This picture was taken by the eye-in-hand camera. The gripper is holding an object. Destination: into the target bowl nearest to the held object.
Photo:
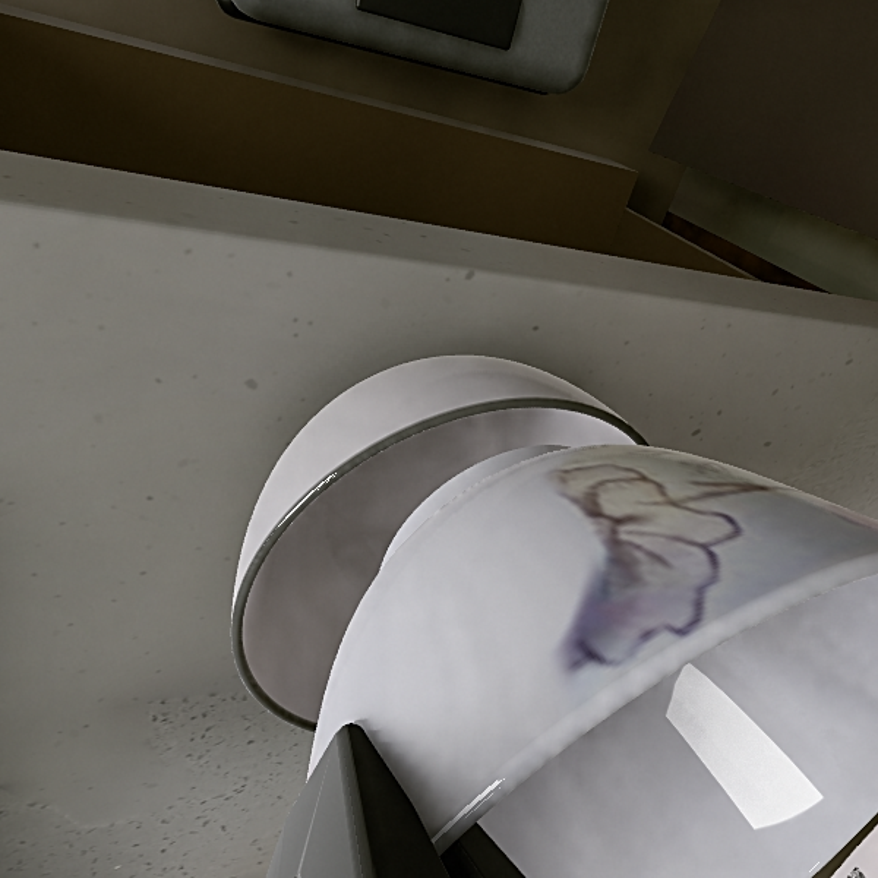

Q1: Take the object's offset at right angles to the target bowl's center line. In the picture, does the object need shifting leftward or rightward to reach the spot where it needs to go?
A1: It needs shifting leftward.
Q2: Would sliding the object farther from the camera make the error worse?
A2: No
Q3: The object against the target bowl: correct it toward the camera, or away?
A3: away
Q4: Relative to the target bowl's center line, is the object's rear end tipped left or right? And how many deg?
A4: 3° right
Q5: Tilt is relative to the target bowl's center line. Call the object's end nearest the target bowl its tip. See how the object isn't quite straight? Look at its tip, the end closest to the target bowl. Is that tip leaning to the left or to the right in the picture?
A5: Left
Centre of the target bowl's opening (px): (473, 591)
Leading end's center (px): (504, 552)
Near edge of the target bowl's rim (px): (398, 443)
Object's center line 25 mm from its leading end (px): (564, 654)
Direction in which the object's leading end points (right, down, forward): [-0.38, -0.43, 0.82]
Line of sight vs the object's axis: 55°
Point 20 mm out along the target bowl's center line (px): (507, 667)
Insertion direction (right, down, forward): [-0.33, -0.45, 0.83]
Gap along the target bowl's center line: 8.0 mm
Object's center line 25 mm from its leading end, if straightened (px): (558, 657)
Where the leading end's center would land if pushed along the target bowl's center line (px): (490, 525)
